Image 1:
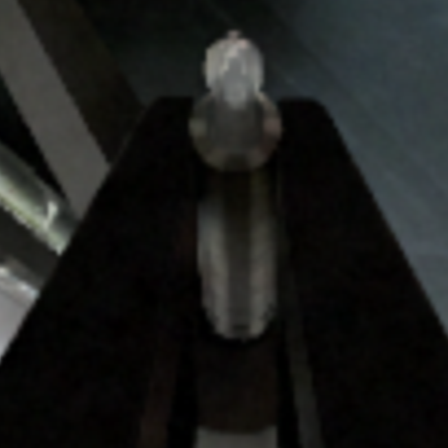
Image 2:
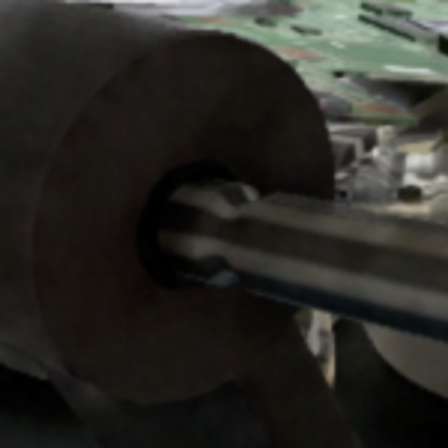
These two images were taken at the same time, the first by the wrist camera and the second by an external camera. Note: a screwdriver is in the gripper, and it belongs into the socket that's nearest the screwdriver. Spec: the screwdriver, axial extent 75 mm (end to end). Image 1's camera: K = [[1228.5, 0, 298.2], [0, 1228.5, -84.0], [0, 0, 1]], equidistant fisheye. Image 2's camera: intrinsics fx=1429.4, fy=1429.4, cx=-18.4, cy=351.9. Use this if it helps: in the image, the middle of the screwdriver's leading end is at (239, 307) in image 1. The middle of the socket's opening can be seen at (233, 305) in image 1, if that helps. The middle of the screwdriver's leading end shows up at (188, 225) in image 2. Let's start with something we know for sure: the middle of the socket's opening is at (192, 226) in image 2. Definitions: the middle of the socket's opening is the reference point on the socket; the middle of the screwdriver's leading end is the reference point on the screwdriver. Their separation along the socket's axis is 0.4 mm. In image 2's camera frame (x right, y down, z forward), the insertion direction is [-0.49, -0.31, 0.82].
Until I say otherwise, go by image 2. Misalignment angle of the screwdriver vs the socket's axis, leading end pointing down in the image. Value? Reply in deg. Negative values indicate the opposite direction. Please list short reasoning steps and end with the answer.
Leading end at (188, 225)
20 mm back along its center line: (387, 270)
If it were straight, that would be at (371, 295)
The difference has a component of 29.2 px up in the image
At about 15.12 px/mm, that's 29.2 / 15.12 = 1.9 mm
Its tail end leans asin(1.9 / 20) = 5° that way, so its leading end points down in the image
Answer: 5
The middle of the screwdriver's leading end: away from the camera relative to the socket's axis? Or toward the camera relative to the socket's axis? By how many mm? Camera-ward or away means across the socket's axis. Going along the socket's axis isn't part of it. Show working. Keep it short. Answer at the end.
Image 2: leading end at (188, 225), socket at (192, 226)
Image 1: leading end at (239, 307), socket at (233, 305)
Let g be the gap along the axis, d the offset away from image 2's camera, and s the offset downward in image 2
s ≈ 0.1 mm
In image 2 it looks -0.3 mm out along the axis: 0.65 g + 0.76 d = -0.3
In image 1 it looks 0.7 mm across the axis (right is positive): -0.96 d + 0.27 s = 0.7
Solving: g = 0.4 mm, d = -0.7 mm
Answer: 0.7 mm toward
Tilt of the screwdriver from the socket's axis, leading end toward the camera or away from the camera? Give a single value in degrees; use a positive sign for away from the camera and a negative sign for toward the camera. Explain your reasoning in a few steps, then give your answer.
If it were straight, the screwdriver would be seen about 40° from end-on
It's seen about 42° from end-on
Its tail end leans 42 - 40 = 2° away from the camera, so its leading end points toward the camera
Answer: -2
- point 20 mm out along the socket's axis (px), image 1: (246, 252)
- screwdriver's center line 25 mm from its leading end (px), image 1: (238, 255)
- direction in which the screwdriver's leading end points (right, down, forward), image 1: [-0.04, 0.50, 0.87]
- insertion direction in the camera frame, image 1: [-0.11, 0.55, 0.82]
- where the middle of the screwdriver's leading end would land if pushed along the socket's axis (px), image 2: (185, 224)
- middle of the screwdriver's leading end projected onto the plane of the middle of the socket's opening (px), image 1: (239, 308)
